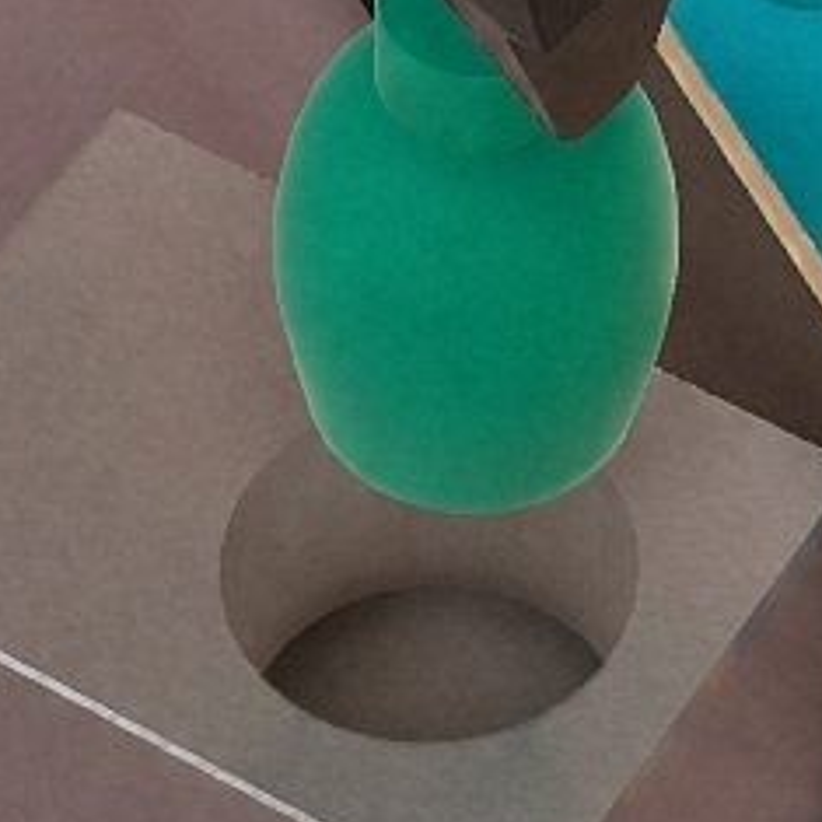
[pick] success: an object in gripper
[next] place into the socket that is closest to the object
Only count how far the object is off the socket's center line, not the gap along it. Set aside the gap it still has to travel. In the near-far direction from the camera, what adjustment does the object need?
Move it nearer the camera.
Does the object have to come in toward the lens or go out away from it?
in
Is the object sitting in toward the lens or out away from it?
out
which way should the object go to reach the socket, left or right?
left
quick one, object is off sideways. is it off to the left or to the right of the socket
to the right
